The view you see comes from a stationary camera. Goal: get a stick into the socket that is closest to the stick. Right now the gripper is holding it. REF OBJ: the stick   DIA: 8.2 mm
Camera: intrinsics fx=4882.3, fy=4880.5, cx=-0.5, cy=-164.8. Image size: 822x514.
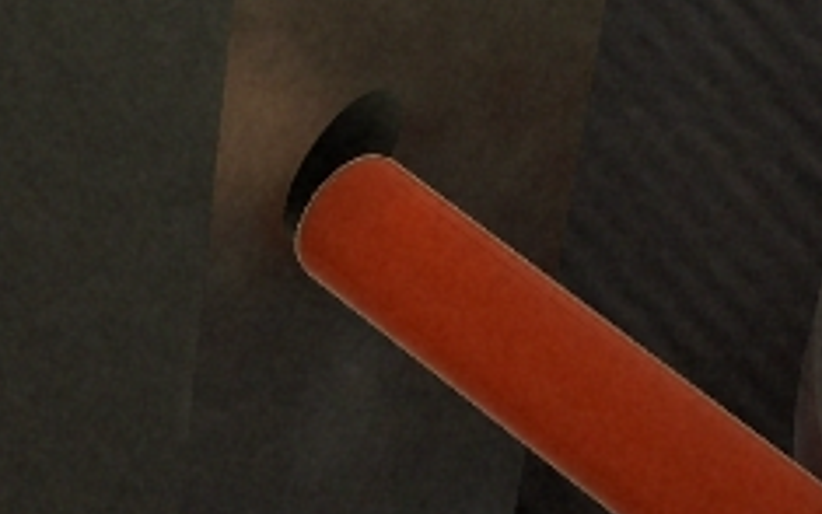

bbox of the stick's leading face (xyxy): [293, 152, 400, 274]
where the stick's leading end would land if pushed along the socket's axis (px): x=322, y=197
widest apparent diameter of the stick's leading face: 142 px
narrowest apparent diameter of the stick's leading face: 78 px
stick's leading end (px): x=347, y=214

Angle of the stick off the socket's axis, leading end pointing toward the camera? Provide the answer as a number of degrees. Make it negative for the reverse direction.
-10

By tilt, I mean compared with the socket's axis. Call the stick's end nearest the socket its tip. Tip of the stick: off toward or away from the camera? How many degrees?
Away, 10°
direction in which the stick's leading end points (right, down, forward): [-0.62, -0.46, 0.63]
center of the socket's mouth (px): x=343, y=166
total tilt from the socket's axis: 10 deg
